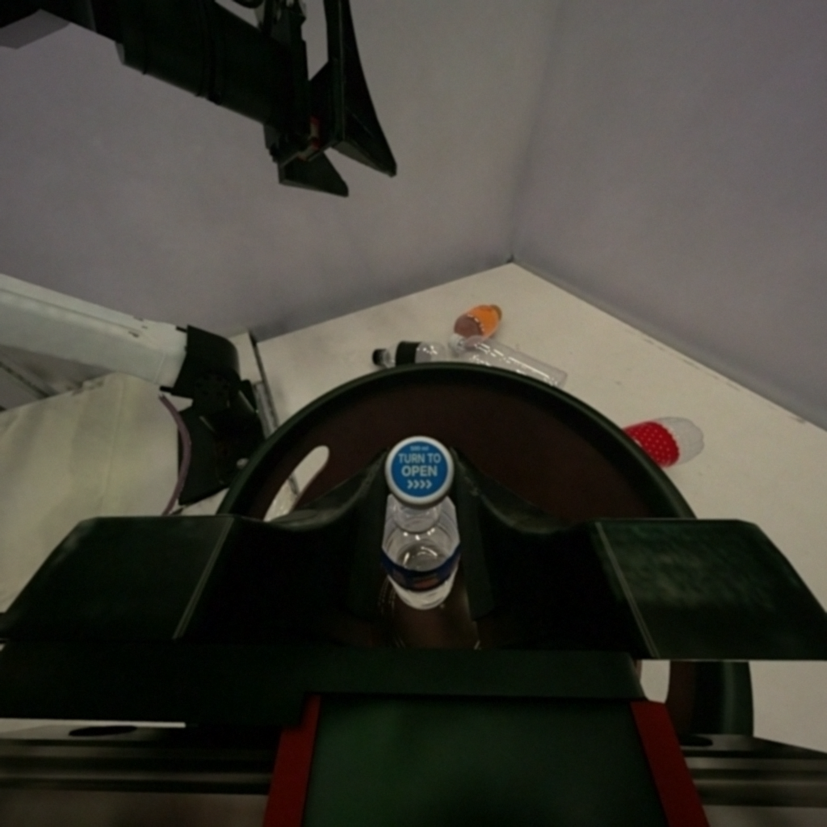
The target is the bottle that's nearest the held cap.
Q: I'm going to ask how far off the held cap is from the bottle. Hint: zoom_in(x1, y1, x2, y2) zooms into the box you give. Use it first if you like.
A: zoom_in(360, 400, 520, 560)
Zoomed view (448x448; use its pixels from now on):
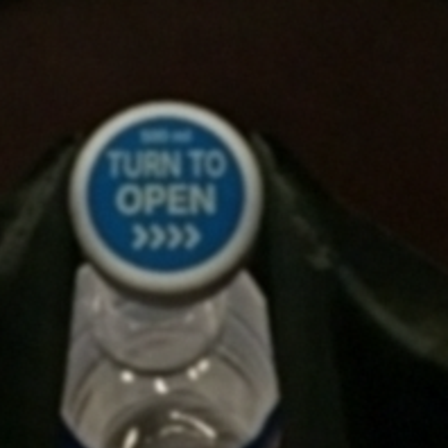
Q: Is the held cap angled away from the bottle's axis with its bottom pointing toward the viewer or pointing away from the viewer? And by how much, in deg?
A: 14° away
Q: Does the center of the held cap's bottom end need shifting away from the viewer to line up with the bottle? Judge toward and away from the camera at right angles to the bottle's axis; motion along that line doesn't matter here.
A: yes
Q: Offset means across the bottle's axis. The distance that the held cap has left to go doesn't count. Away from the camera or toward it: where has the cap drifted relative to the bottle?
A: Toward it
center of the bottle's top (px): (152, 270)
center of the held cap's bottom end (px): (167, 214)
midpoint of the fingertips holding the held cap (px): (166, 127)
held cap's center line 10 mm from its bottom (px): (166, 199)
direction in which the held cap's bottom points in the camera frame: [0.05, 0.44, 0.90]
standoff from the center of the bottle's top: 30.1 mm
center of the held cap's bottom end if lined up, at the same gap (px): (144, 195)
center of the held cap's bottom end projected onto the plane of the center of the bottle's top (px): (173, 288)
